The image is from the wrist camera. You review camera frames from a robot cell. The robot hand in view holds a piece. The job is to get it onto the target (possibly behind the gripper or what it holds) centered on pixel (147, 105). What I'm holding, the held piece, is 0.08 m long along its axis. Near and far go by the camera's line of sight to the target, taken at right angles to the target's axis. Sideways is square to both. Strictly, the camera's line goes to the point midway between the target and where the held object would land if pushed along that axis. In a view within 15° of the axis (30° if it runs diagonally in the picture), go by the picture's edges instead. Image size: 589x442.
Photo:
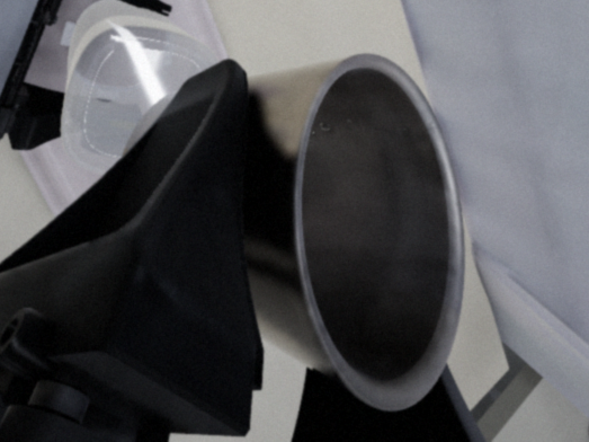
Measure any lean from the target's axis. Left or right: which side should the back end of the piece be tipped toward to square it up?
Left
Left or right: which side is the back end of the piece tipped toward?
Right
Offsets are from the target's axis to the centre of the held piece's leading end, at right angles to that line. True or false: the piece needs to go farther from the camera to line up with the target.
False
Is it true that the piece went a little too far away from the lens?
Yes
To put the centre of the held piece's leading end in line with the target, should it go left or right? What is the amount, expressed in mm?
Left, 6.8 mm
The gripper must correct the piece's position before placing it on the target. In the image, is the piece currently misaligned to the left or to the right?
To the right
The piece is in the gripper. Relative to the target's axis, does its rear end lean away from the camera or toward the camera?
Toward
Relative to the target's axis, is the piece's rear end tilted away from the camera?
No
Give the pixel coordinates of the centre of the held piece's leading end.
(202, 175)
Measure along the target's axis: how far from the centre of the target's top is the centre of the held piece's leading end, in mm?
20.0 mm
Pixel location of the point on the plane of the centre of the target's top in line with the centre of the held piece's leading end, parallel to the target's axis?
(190, 153)
